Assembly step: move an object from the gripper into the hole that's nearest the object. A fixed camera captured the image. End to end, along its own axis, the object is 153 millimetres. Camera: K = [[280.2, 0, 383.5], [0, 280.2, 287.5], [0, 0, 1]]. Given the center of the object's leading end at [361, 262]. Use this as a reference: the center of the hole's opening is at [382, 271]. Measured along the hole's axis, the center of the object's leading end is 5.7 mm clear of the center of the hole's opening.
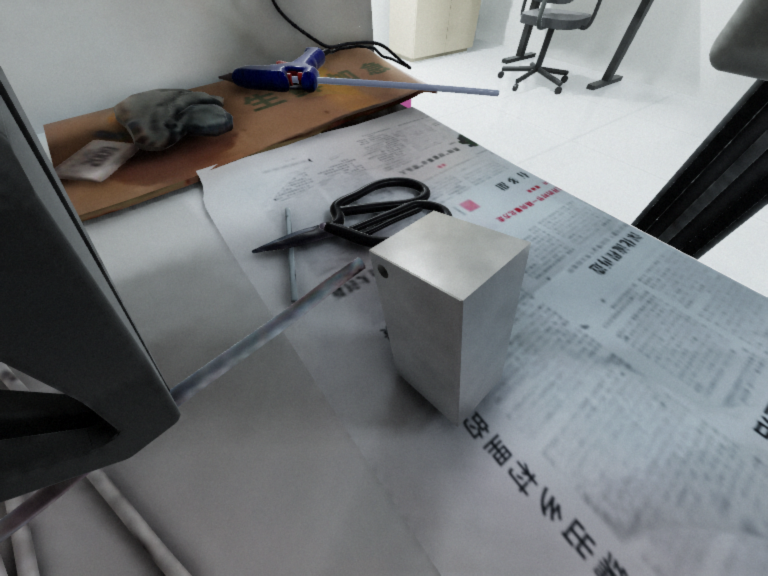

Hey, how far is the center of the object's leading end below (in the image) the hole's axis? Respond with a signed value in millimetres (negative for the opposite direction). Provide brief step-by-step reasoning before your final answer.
Leading end at [361, 262], hole at [382, 271]
Gap along the axis ≈ 5.7 mm
Pushed straight in, it lands at [374, 255]
Its miss has a component of 18.6 px up in the image
Scale that way ≈ 2.75 px/mm
Offset = 18.6 / 2.75 = 6.8 mm
Answer: -6.8

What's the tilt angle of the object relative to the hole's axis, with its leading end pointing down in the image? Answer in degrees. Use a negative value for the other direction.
-4

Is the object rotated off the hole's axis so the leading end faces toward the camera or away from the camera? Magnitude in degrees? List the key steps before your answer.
Leading end at [361, 262]
50 mm back along its center line: [232, 359]
If it were straight, that would be at [222, 349]
The difference has a component of 1.3 px away from the camera
At about 0.46 px/mm, that's 1.3 / 0.46 = 2.8 mm
Its back end leans asin(2.8 / 50) = 3° that way, so its leading end points toward the camera
Answer: Toward, 3°
